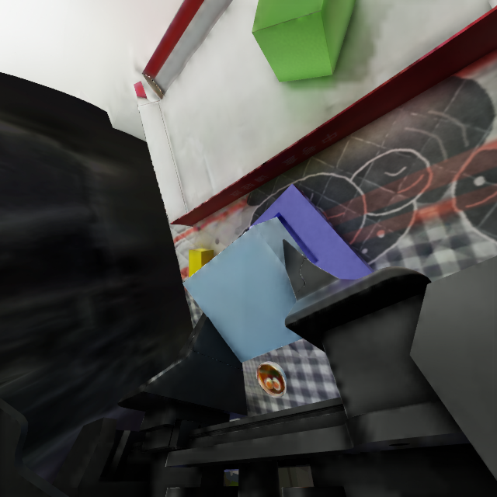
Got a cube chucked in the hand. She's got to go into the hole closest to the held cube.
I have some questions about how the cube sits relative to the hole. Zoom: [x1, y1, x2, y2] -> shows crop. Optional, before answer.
[190, 130, 410, 350]
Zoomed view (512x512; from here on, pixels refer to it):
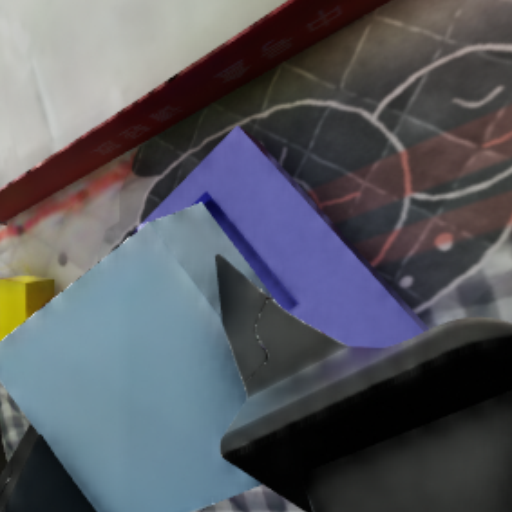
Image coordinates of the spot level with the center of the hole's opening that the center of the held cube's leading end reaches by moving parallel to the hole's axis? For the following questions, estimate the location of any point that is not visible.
(227, 302)
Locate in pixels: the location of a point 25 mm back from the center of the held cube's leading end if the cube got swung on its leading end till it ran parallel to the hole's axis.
(151, 330)
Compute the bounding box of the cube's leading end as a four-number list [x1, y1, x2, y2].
[81, 201, 309, 416]
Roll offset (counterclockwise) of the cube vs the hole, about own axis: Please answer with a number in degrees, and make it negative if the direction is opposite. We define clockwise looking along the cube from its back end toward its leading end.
-5
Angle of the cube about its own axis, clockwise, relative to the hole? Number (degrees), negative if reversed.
5
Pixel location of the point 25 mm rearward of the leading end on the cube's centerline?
(168, 344)
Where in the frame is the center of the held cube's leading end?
(186, 317)
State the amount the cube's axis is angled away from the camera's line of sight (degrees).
23
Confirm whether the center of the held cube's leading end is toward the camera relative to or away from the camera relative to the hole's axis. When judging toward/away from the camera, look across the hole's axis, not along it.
Toward
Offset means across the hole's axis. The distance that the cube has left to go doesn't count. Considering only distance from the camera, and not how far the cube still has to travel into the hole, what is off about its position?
It is too close to the camera
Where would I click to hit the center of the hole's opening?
(198, 287)
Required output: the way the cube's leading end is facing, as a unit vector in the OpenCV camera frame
[0.33, -0.24, 0.91]
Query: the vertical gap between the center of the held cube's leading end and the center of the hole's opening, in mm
43
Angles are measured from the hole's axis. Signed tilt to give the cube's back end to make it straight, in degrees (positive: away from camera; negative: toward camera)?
+10°
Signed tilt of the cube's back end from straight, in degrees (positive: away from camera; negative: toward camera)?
-10°
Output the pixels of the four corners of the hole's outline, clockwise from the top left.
(120, 274), (206, 190), (298, 303), (190, 378)
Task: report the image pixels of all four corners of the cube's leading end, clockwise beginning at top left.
(81, 294), (201, 201), (309, 344), (173, 416)
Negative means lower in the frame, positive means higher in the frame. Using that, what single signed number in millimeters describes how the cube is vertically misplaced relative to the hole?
-10 mm
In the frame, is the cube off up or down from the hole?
down
